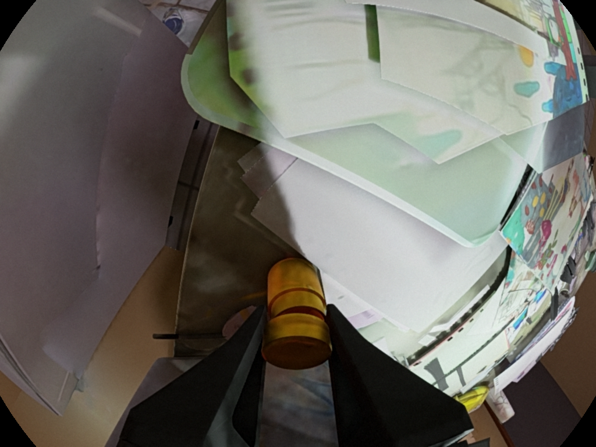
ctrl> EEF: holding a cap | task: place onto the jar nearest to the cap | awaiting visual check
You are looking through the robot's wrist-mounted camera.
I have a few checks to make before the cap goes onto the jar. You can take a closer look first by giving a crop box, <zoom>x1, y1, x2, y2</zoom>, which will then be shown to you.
<zoom>240, 280, 360, 400</zoom>
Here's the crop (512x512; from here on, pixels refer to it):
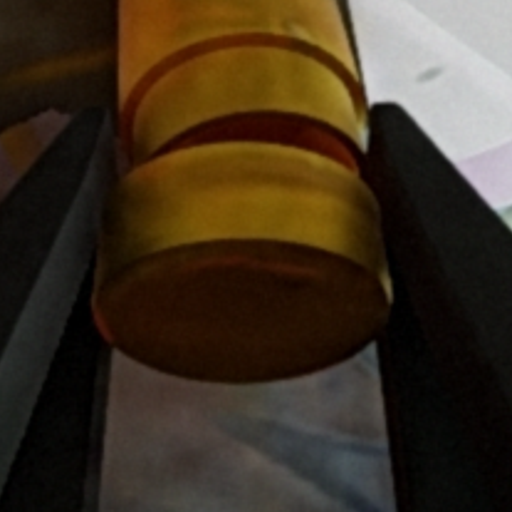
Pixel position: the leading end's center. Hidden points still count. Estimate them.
(240, 231)
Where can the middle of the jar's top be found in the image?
(253, 194)
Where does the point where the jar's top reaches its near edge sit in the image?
(242, 110)
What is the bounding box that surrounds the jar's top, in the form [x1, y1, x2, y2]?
[134, 110, 369, 266]
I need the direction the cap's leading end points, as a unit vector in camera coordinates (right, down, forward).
[-0.01, -0.46, 0.89]
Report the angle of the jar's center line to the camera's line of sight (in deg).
48
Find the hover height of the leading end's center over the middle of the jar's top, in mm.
3.2
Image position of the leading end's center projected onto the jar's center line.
(256, 218)
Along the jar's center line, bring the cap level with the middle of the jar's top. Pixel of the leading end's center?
(237, 208)
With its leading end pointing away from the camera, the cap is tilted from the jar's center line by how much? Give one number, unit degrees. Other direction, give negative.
-4
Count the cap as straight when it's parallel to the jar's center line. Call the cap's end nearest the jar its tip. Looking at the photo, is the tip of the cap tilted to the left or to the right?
To the right.
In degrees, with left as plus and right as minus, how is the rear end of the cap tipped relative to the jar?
+5°
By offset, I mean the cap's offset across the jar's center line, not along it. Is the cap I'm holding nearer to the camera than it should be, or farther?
It's farther than it should be.
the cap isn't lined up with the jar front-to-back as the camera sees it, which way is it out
back, away from the camera
